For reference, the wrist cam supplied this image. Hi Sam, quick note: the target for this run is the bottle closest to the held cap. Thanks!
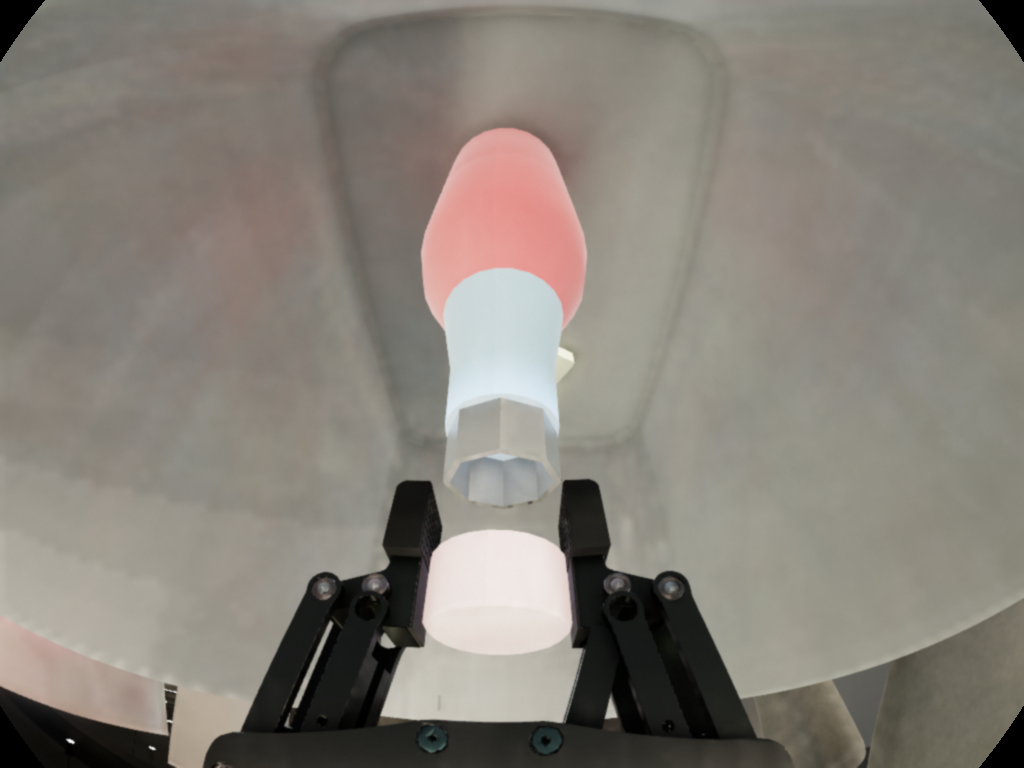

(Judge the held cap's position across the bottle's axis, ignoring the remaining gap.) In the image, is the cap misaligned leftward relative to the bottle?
Yes

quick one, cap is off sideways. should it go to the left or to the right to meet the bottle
to the right

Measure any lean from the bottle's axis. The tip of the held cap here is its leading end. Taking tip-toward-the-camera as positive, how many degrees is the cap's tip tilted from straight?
-12 degrees

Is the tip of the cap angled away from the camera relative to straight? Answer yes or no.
yes

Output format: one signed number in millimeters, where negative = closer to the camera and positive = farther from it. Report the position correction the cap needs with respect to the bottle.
-14

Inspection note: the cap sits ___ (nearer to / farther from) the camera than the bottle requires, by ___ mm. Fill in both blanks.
Farther from, 14 mm

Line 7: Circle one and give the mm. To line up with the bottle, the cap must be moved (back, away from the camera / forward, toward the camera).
Forward, toward the camera, 14 mm
